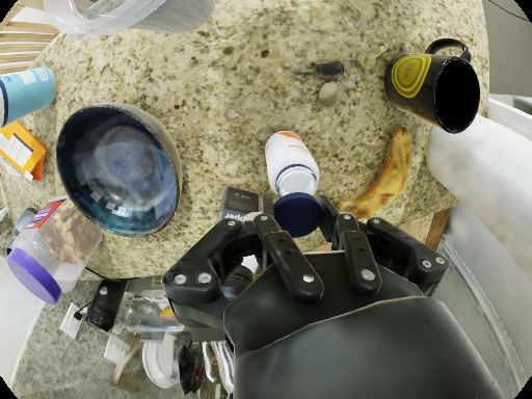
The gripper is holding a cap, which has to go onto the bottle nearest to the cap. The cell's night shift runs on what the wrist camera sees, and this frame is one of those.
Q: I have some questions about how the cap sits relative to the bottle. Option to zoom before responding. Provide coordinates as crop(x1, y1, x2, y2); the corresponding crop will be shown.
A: crop(240, 160, 350, 270)
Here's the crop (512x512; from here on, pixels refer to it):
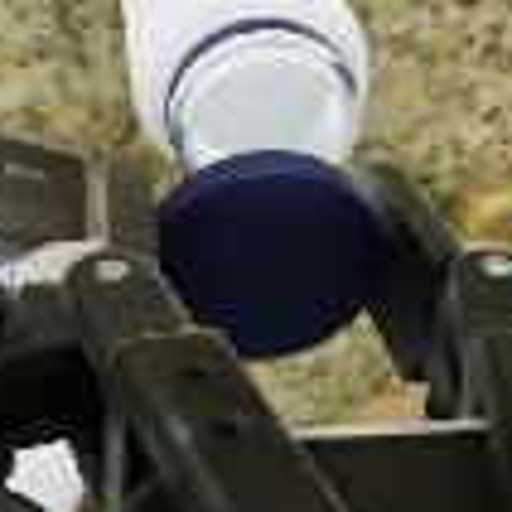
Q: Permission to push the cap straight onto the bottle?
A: Not yet. Move the cap 7.2 mm to the right and 2.5 mm away from the viewer. Then slide it straight on.
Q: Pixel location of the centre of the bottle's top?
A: (270, 136)
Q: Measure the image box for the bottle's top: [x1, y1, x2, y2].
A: [183, 58, 354, 207]
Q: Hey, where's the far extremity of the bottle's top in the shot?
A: (289, 204)
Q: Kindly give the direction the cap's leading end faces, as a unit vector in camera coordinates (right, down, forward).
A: [-0.04, -0.57, 0.82]
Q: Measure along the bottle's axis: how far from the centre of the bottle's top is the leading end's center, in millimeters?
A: 35.2 mm
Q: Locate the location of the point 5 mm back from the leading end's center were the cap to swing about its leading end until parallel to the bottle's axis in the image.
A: (265, 269)
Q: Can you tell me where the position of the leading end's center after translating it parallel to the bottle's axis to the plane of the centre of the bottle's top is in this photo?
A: (231, 136)
